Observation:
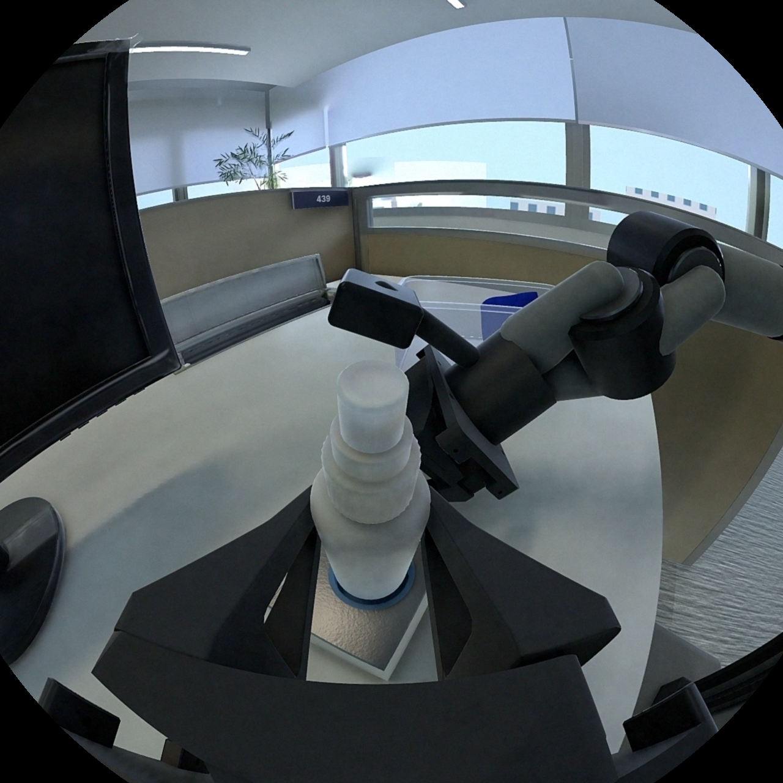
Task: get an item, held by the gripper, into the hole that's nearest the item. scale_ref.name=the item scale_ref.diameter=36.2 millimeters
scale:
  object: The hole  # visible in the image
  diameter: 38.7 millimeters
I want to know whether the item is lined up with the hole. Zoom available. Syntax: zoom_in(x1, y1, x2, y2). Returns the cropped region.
zoom_in(180, 310, 610, 740)
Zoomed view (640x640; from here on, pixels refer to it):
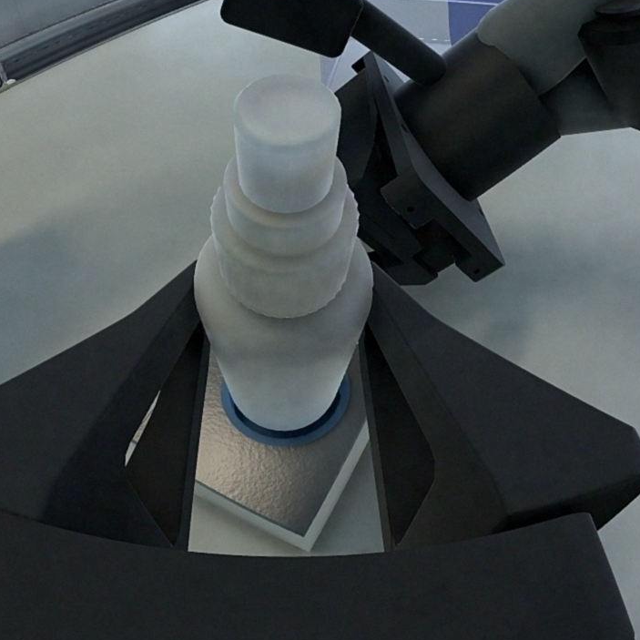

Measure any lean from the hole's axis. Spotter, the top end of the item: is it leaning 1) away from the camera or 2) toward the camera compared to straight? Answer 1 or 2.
2

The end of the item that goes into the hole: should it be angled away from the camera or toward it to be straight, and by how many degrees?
Toward the camera, 13.5°
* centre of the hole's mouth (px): [284, 388]
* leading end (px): [282, 380]
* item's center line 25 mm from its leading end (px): [283, 358]
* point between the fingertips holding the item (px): [284, 281]
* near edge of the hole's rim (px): [294, 437]
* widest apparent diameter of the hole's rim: 112 px
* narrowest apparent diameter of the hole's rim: 95 px
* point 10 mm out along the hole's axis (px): [282, 374]
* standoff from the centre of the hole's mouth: 5.7 mm
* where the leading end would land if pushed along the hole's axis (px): [284, 388]
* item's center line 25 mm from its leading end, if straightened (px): [275, 341]
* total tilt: 13.8°
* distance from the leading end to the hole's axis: 0.1 mm
